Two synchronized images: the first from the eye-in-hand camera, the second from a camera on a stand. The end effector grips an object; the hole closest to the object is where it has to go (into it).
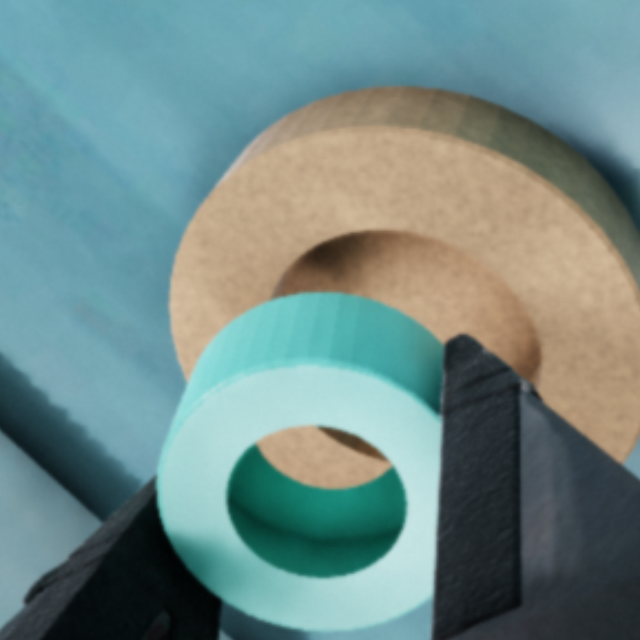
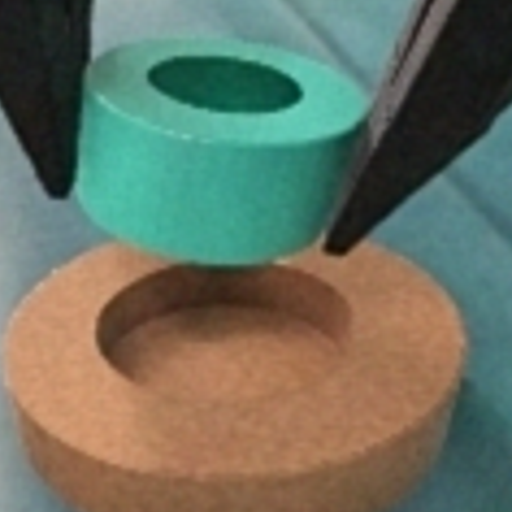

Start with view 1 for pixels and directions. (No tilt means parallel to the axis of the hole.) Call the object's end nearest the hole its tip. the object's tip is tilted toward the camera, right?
no
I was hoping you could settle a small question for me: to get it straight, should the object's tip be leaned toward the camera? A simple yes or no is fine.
Yes
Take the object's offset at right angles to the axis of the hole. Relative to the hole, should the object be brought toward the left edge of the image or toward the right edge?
It should be brought toward the right edge.
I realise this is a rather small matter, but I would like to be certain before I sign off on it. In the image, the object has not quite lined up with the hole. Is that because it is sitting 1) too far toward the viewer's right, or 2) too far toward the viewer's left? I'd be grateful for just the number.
2
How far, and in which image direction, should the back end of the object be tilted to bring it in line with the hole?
8° to the left
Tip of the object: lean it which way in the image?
Right
